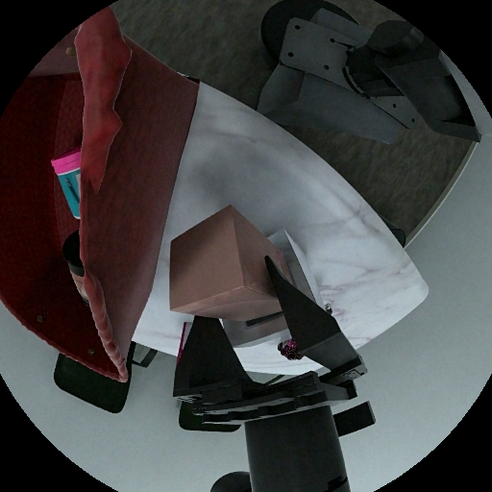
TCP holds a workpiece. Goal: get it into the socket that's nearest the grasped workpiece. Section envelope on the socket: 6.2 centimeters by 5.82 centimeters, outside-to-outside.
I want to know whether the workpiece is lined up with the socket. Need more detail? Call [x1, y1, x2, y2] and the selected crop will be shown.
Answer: [170, 170, 350, 350]
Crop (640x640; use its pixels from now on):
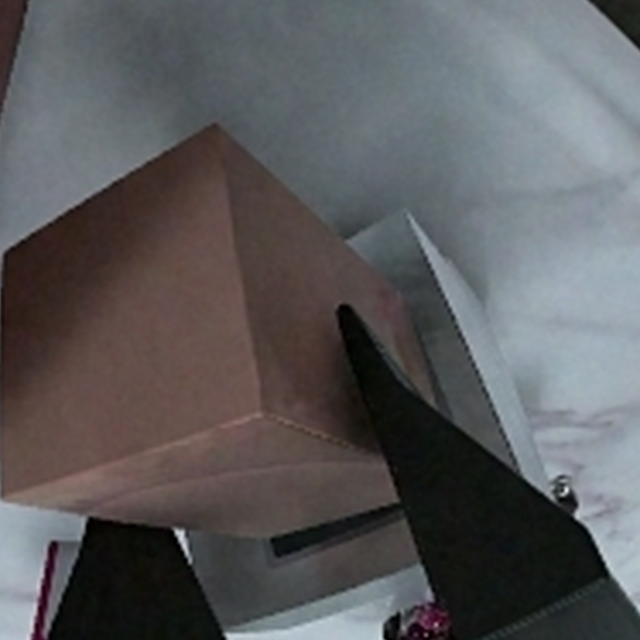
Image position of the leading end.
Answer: [337, 421]
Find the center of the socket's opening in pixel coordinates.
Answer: [337, 433]
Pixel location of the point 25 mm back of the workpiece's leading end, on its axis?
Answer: [295, 404]
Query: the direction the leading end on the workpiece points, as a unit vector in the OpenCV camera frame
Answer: [0.51, 0.37, 0.77]
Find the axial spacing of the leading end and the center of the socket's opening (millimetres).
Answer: 2.5 mm
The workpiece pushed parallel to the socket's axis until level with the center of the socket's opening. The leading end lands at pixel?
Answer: [340, 423]
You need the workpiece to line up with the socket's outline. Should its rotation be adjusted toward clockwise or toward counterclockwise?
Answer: It should be adjusted toward counterclockwise.
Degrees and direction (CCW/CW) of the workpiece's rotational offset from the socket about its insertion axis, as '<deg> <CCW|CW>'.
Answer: 6.3 CW
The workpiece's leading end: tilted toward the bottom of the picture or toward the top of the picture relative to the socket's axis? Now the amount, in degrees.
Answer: up, 1.3 degrees
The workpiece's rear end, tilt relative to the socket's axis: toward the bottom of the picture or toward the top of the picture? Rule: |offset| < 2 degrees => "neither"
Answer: neither
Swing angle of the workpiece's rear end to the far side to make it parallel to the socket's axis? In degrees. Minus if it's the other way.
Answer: +1.4
